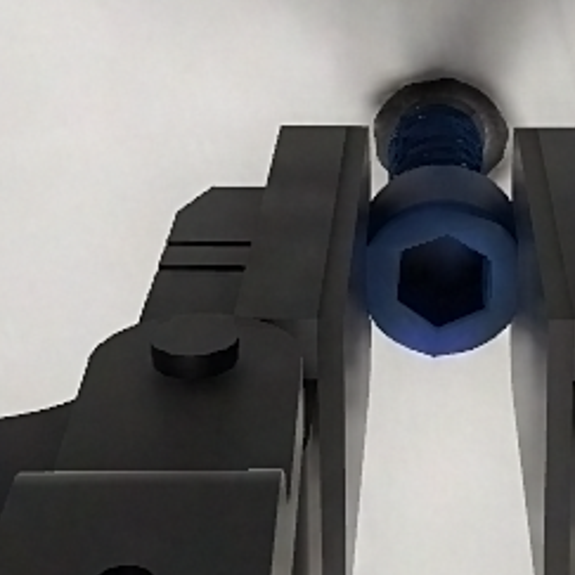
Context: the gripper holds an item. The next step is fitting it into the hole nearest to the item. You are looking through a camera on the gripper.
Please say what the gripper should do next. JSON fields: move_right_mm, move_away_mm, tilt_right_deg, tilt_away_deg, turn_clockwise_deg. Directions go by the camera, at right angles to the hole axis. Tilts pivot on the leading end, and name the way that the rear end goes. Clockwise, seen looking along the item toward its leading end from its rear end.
{"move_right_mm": 0.4, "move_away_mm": -0.2, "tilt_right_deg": 0, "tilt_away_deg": 6, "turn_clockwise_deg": 0}
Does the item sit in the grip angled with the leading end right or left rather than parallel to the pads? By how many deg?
left, 1°
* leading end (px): (435, 145)
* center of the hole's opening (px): (439, 137)
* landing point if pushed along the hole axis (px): (435, 139)
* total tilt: 6°
